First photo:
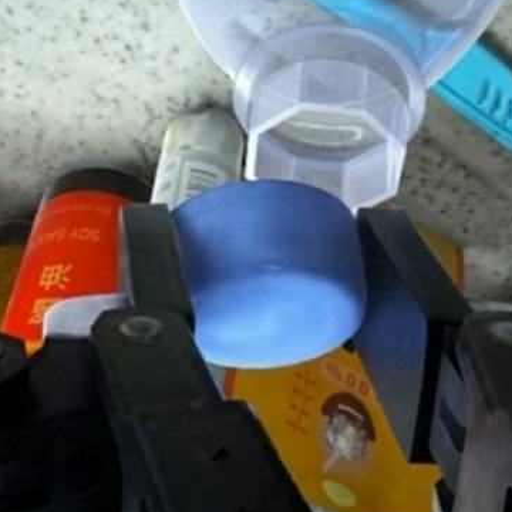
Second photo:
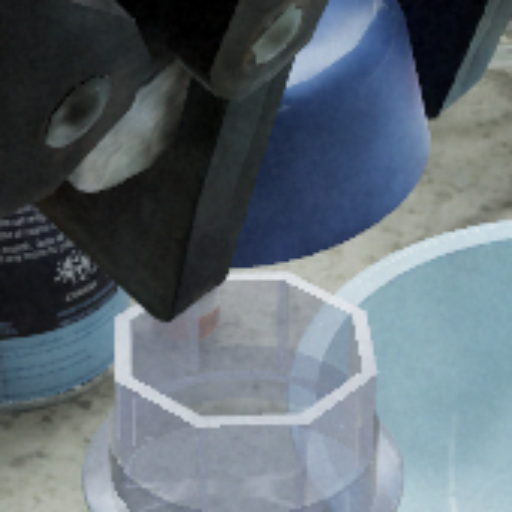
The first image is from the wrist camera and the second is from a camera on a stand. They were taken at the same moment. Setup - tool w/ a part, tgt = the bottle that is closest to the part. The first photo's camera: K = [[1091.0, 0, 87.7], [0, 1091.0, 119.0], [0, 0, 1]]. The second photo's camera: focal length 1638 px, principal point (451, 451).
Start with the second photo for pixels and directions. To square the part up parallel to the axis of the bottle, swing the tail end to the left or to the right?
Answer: Right

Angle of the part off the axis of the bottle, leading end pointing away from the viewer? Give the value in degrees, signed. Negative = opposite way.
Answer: 4

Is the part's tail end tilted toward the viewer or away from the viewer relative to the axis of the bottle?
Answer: Toward

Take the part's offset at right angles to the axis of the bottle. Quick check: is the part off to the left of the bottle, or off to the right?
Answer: It's off to the right.

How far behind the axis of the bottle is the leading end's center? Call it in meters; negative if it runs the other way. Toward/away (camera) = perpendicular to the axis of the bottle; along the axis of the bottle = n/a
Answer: 0.0108

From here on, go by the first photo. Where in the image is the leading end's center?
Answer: (255, 239)

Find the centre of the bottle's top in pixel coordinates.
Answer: (323, 163)

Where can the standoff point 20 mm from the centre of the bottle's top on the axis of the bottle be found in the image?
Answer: (317, 254)

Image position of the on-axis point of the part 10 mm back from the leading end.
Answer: (261, 293)

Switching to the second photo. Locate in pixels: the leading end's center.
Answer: (268, 167)

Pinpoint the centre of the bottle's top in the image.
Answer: (245, 344)

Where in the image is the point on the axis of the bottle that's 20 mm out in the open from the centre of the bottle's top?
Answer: (245, 165)

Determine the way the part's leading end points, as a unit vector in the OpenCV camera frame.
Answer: [0.13, 0.70, 0.70]

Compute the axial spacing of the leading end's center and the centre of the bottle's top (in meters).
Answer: 0.0135

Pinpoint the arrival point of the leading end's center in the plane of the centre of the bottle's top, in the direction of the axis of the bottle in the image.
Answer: (266, 282)

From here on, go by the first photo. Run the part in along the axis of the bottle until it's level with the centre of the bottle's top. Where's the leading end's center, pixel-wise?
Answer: (262, 180)

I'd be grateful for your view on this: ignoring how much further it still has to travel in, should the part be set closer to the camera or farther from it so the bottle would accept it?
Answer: closer

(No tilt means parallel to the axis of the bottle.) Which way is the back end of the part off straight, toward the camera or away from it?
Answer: Away from the camera, by 8°.

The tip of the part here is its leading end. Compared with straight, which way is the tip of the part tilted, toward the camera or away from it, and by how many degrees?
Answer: Toward the camera, 8°
